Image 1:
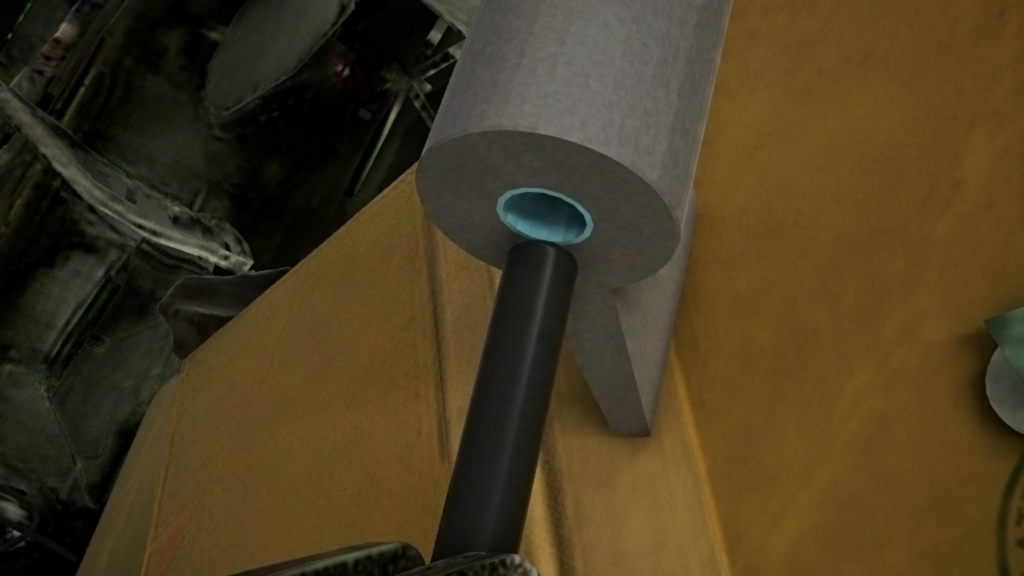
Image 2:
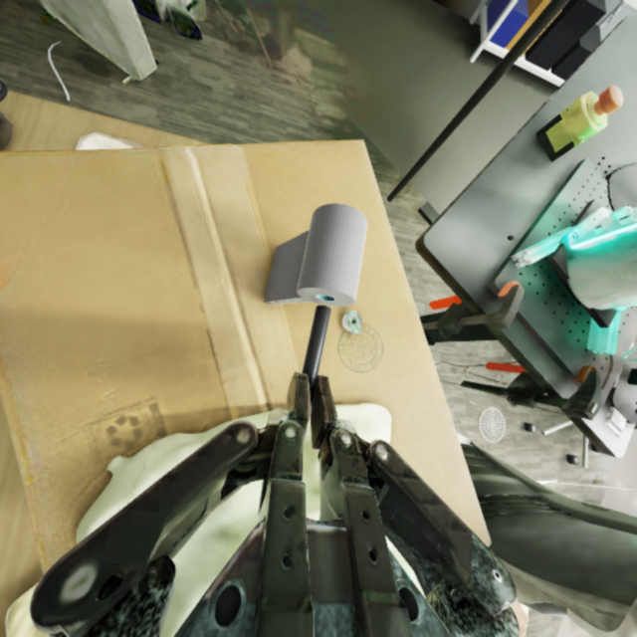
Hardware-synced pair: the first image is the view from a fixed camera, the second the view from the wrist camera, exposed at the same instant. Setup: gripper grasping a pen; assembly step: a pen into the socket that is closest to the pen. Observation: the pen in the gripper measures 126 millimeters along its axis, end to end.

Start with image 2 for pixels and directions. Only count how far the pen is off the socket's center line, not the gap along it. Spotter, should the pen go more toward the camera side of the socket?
Yes

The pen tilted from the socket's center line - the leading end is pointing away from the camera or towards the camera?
towards

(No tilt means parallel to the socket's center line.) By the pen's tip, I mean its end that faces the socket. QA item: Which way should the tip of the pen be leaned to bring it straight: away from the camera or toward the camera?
The tip should be leaned 4° away from the camera.

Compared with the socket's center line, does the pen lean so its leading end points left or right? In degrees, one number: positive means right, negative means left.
1

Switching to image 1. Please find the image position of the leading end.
(544, 252)

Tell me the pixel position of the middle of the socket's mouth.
(544, 217)

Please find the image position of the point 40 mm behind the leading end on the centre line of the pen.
(482, 522)

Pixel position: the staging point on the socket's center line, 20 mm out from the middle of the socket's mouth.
(509, 335)

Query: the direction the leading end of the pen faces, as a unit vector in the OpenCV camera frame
[0.21, -0.88, 0.43]

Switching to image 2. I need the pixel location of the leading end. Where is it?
(324, 306)

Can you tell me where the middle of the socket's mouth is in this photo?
(325, 298)

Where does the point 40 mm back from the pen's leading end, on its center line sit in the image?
(311, 365)

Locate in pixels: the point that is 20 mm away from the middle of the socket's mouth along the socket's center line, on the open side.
(320, 327)

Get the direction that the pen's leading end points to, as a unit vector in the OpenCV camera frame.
[0.20, -0.97, 0.10]

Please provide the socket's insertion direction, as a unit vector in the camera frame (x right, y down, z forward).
[0.18, -0.97, 0.17]

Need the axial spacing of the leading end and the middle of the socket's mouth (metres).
0.005 m

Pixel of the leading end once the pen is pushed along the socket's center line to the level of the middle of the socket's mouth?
(325, 298)

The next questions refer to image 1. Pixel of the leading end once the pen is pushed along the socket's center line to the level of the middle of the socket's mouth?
(553, 222)

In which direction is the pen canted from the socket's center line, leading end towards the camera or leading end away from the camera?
towards

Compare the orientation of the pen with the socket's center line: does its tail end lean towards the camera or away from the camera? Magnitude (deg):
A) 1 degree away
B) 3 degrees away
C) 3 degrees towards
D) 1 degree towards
B
